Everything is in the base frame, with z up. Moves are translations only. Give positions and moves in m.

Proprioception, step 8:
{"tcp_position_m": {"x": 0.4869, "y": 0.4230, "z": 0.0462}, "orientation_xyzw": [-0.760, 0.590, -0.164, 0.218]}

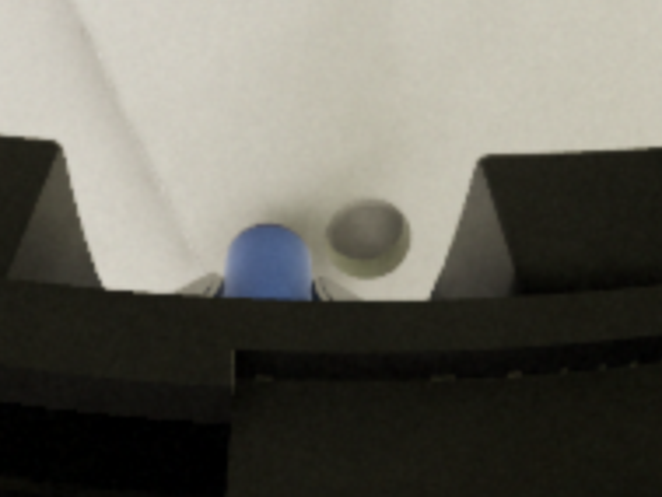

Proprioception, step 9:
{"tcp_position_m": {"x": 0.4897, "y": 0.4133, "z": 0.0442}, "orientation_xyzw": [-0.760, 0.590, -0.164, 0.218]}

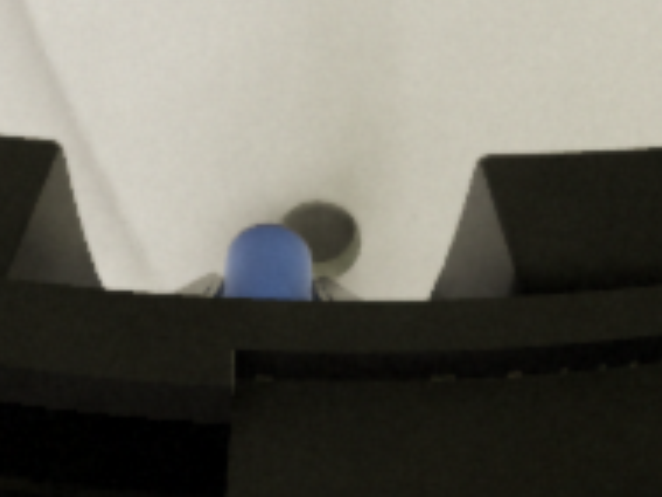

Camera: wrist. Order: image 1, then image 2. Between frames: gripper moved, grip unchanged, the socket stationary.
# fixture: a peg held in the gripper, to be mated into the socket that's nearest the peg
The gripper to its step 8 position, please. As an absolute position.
{"x": 0.4869, "y": 0.4230, "z": 0.0462}
